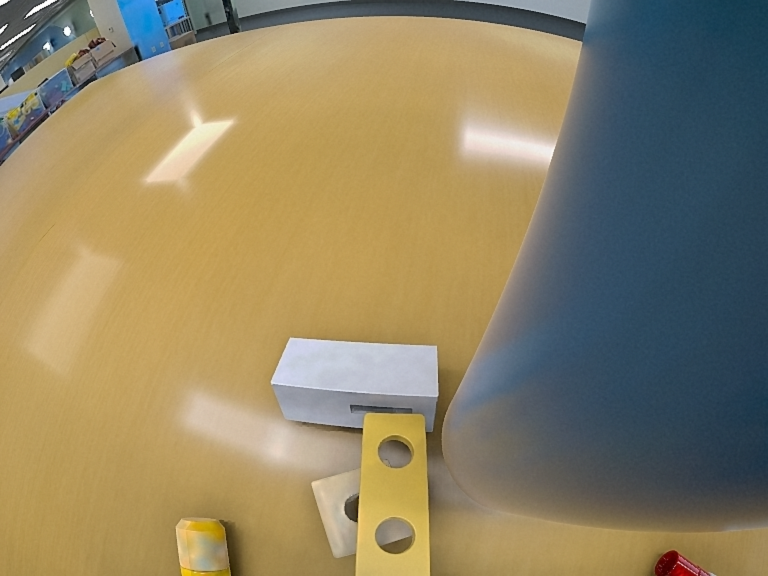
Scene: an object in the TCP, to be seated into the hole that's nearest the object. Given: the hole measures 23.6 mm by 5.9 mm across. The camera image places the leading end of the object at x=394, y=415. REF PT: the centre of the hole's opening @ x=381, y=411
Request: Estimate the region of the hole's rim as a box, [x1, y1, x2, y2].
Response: [349, 404, 412, 417]
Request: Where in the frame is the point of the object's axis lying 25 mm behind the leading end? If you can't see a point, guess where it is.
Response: x=393, y=478
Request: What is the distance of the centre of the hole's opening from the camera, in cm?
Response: 13.0 cm
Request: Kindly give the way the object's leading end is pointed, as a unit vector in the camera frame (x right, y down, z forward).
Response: [0.03, -0.67, 0.74]
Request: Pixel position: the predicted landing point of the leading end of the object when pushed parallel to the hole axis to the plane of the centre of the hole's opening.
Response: x=395, y=411
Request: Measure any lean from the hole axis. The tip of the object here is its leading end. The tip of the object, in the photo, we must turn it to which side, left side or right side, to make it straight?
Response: right
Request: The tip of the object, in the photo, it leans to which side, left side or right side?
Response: left
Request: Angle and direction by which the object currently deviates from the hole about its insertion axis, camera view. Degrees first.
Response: 7.2° clockwise
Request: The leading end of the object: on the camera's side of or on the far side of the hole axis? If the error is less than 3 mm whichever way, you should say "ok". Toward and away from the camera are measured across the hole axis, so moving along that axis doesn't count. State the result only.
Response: ok
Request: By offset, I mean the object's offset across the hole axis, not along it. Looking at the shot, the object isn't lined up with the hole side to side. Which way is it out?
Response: Right
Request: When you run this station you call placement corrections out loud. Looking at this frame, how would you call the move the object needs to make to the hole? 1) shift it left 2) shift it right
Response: 1
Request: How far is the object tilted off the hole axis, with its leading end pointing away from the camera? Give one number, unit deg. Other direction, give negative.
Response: -8.4
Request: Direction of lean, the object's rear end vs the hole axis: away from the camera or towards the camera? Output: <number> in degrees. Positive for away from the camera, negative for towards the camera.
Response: 8.4
